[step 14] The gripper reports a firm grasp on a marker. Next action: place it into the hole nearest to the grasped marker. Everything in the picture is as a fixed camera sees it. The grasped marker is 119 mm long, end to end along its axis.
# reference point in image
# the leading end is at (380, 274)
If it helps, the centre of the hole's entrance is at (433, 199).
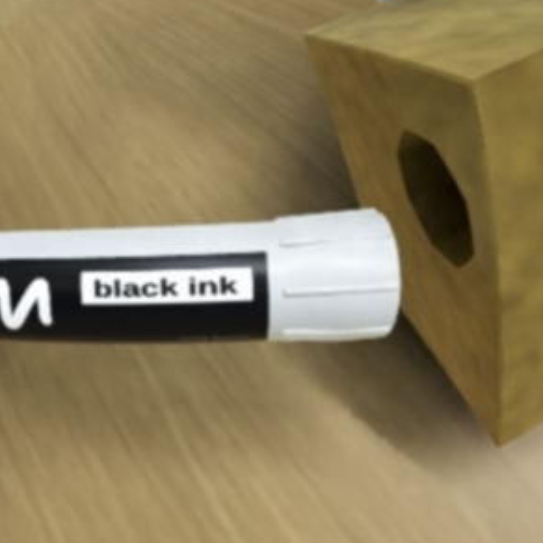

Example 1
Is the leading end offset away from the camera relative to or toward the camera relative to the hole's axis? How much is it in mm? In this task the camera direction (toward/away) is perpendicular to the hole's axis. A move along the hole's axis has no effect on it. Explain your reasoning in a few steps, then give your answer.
Leading end at (380, 274), hole at (433, 199)
Gap along the axis ≈ 13.1 mm
Pushed straight in, it lands at (452, 238)
Its miss has a component of 2.0 px toward the camera
Scale that way ≈ 2.18 px/mm
Offset = 2.0 / 2.18 = 0.9 mm
=> 0.9 mm toward
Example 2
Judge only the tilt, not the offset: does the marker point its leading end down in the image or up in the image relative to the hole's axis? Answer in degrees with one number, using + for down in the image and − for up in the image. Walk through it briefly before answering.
Leading end at (380, 274)
50 mm back along its center line: (52, 286)
If it were straight, that would be at (83, 391)
The difference has a component of 107.8 px up in the image
At about 6.31 px/mm, that's 107.8 / 6.31 = 17.1 mm
Its back end leans asin(17.1 / 50) = 20° that way, so its leading end points down in the image
=> 20
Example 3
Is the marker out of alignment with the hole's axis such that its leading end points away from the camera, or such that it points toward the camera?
Away
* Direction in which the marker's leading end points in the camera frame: [1.00, -0.04, -0.07]
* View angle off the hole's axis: 70°
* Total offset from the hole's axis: 6.9 mm
